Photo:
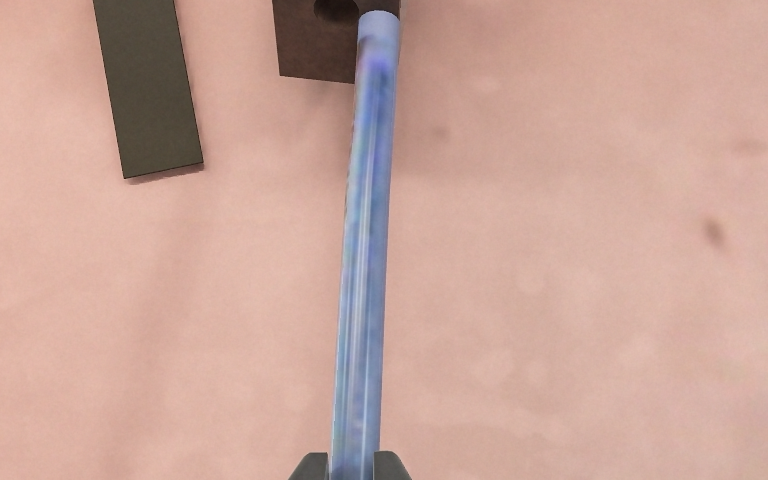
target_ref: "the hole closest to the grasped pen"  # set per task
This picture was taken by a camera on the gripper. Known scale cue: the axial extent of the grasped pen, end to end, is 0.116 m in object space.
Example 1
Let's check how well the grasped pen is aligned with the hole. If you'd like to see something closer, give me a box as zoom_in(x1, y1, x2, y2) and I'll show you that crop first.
zoom_in(270, 0, 480, 210)
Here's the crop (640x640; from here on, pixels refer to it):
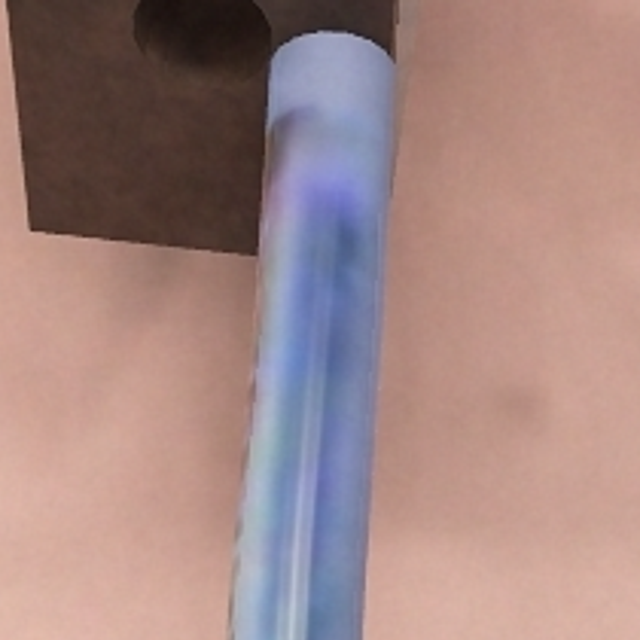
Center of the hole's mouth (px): [202, 33]
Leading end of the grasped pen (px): [332, 70]
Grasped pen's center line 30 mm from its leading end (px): [308, 522]
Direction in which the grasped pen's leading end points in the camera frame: [0.04, -0.94, 0.35]
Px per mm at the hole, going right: 16.7
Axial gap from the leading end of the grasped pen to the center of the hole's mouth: 1.2 mm
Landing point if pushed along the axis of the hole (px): [335, 56]
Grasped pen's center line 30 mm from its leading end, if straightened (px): [266, 450]
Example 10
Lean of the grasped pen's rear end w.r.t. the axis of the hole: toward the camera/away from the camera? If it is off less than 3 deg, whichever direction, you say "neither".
Away
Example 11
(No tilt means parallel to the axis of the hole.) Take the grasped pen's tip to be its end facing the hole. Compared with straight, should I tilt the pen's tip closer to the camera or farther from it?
Farther from the camera.
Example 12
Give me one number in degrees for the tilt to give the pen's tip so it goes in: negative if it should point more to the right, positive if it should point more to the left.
-6°
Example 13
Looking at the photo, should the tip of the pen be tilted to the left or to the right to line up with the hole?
To the right.
